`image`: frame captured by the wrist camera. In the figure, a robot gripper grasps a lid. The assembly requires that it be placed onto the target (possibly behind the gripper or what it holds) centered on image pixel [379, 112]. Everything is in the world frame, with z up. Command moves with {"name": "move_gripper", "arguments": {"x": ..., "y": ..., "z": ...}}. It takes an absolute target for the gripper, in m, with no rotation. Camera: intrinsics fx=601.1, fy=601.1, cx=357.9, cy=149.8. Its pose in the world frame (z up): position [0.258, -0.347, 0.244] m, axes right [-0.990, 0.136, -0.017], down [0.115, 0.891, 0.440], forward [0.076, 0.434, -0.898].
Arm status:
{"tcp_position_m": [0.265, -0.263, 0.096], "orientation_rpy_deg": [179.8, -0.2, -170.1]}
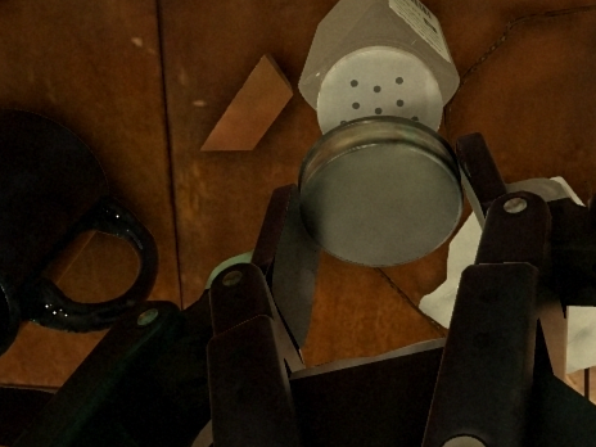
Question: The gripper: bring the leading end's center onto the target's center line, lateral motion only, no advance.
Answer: {"name": "move_gripper", "arguments": {"x": 0.263, "y": -0.273, "z": 0.096}}
